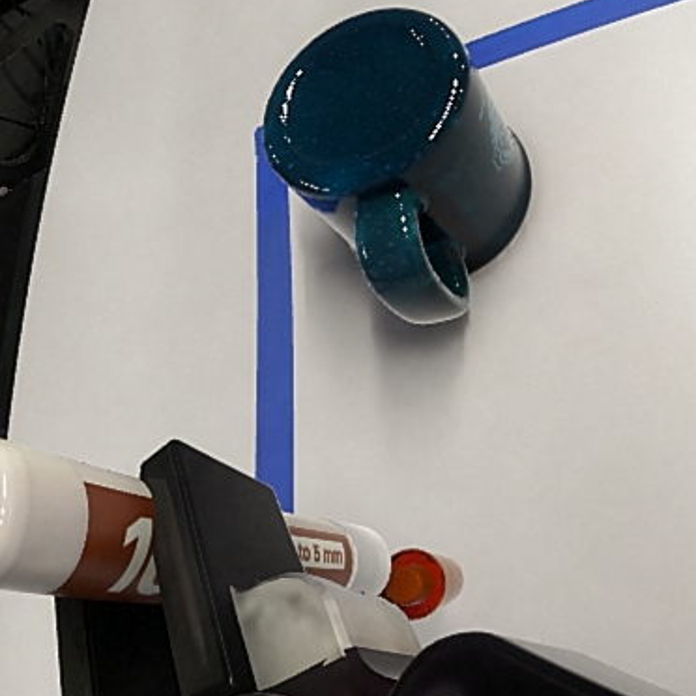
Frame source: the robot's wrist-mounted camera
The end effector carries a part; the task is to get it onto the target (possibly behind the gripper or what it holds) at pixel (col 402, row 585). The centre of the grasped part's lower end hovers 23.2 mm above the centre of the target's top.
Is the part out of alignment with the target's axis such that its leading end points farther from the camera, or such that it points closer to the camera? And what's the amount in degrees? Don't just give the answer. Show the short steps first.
If it were straight, the part would be seen about 26° from end-on
It's seen about 27° from end-on
Its rear end leans 27 - 26 = 1° farther from the camera, so its leading end points closer to the camera
Final answer: 1° closer
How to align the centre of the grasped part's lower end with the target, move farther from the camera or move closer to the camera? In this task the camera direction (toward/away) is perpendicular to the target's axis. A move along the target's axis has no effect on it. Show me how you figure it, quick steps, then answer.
Leading end at x=353, y=565, target at x=402, y=585
Gap along the axis ≈ 23.2 mm
Pushed straight on, it lands at x=395, y=564
Its miss has a component of 5.9 px farther from the camera
Scale that way ≈ 3.74 px/mm
Offset = 5.9 / 3.74 = 1.6 mm
Final answer: Closer
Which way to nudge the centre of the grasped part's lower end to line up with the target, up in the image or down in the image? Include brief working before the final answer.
Leading end at x=353, y=565, target at x=402, y=585
Gap along the axis ≈ 23.2 mm
Pushed straight on, it lands at x=395, y=564
Its miss has a component of 21.5 px up in the image
Scale that way ≈ 3.93 px/mm
Offset = 21.5 / 3.93 = 5.5 mm
Final answer: Down
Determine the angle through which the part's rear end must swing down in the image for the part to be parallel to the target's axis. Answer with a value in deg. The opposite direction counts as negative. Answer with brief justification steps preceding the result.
Leading end at x=353, y=565
50 mm back along its center line: x=205, y=550
If it were straight, that would be at x=206, y=563
The difference has a component of 13.1 px up in the image
At about 6.33 px/mm, that's 13.1 / 6.33 = 2.1 mm
Its rear end leans asin(2.1 / 50) = 2° that way, so its leading end points down in the image
Final answer: 2
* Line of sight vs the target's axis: 22°
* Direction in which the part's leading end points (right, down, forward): [0.60, 0.39, 0.70]
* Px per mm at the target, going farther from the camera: 3.8
